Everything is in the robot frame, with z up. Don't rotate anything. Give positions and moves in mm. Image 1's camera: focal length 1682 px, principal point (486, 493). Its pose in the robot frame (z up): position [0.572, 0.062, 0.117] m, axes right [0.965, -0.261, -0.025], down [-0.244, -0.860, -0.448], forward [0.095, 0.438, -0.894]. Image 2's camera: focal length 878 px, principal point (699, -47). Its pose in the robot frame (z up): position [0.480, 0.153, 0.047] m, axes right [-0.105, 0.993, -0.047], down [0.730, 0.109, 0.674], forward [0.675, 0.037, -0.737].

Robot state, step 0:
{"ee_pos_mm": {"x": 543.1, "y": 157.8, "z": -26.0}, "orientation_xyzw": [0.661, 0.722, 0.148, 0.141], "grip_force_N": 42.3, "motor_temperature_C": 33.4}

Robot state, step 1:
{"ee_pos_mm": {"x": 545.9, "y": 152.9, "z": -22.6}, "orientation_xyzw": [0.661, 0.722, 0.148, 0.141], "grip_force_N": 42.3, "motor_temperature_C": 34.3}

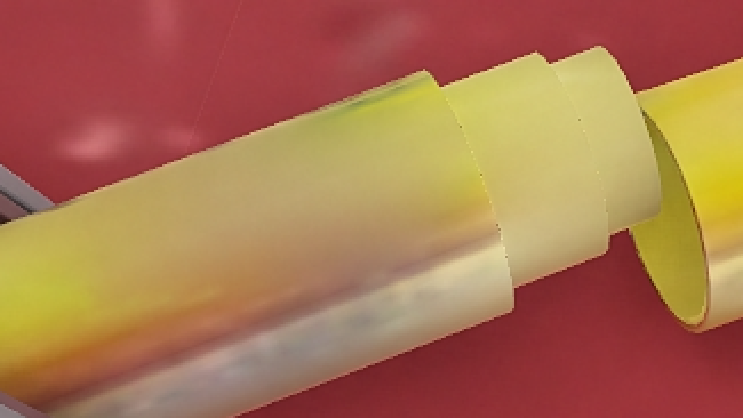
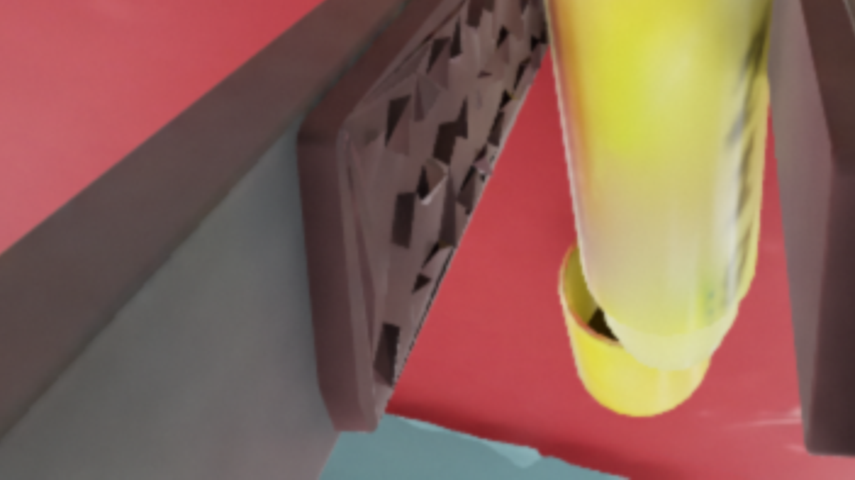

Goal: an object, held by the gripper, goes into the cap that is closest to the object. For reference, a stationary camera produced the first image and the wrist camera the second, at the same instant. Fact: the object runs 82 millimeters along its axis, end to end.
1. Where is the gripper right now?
{"x": 545.9, "y": 152.9, "z": -22.6}

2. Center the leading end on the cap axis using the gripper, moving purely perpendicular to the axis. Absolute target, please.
{"x": 546.6, "y": 146.9, "z": -29.1}

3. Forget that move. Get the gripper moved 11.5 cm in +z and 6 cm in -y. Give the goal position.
{"x": 545.9, "y": 92.9, "z": 92.4}
